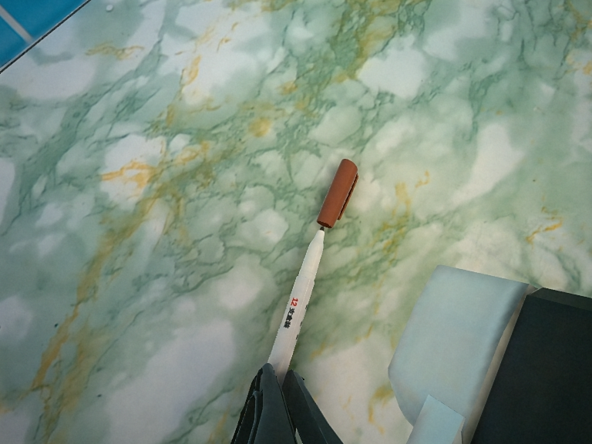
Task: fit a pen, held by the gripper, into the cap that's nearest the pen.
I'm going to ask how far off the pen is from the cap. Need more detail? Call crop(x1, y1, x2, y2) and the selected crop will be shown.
crop(260, 180, 360, 280)
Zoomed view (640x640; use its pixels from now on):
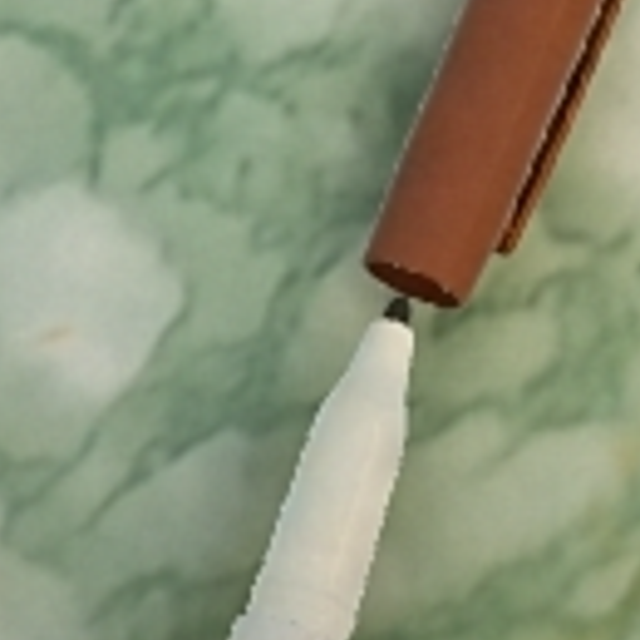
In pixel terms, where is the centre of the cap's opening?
[413, 285]
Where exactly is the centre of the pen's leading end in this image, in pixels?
[403, 296]
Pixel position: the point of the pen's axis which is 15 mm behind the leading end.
[354, 447]
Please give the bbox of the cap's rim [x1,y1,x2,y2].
[367, 262, 459, 307]
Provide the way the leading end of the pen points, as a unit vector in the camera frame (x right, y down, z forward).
[0.32, -0.86, 0.39]
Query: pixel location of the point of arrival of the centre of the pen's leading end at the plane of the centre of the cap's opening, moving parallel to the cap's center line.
[414, 271]
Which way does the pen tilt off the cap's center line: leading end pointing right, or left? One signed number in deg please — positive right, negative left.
-5
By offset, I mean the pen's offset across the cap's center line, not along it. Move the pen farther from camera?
Yes
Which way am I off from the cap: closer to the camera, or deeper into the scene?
Closer to the camera.
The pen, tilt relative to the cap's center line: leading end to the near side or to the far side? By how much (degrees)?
11 deg to the far side
